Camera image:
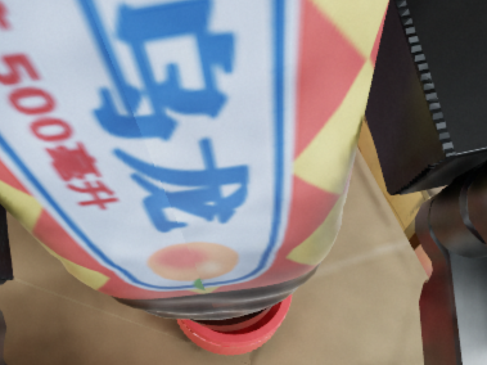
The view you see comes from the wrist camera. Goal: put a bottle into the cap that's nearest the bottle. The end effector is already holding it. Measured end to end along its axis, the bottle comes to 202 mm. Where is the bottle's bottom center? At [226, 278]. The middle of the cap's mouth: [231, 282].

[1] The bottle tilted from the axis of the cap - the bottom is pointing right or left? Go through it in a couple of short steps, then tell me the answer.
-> Bottom at [226, 278]
50 mm back along its center line: [204, 202]
If it were straight, that would be at [243, 195]
The difference has a component of 36.0 px left
At about 4.24 px/mm, that's 36.0 / 4.24 = 8.5 mm
Its upper end leans asin(8.5 / 50) = 10° that way, so its bottom points right
So: Right
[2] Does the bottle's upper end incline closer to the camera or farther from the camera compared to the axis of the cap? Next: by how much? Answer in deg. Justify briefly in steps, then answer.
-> Bottom at [226, 278]
50 mm back along its center line: [204, 202]
If it were straight, that would be at [243, 195]
The difference has a component of 13.5 px closer to the camera
At about 3.6 px/mm, that's 13.5 / 3.6 = 3.8 mm
Its upper end leans asin(3.8 / 50) = 4° that way, so its bottom points farther from the camera
So: 4° closer
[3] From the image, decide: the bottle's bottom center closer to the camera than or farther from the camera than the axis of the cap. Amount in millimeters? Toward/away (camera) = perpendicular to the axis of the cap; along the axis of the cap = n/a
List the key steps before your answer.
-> Bottom at [226, 278], cap at [231, 282]
Gap along the axis ≈ 4.8 mm
Pushed straight in, it lands at [225, 283]
Its miss has a component of 2.8 px closer to the camera
Scale that way ≈ 2.86 px/mm
Offset = 2.8 / 2.86 = 1.0 mm
So: 1.0 mm closer
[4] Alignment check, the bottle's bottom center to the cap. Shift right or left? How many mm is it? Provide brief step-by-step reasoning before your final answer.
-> Bottom at [226, 278], cap at [231, 282]
Gap along the axis ≈ 4.8 mm
Pushed straight in, it lands at [225, 283]
Its miss has a component of 6.0 px left
Scale that way ≈ 3.09 px/mm
Offset = 6.0 / 3.09 = 1.9 mm
So: 1.9 mm right
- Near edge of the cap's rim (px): [220, 333]
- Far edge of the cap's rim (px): [241, 236]
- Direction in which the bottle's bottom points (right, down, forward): [0.16, 0.50, 0.85]
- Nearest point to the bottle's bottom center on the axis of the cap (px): [232, 276]
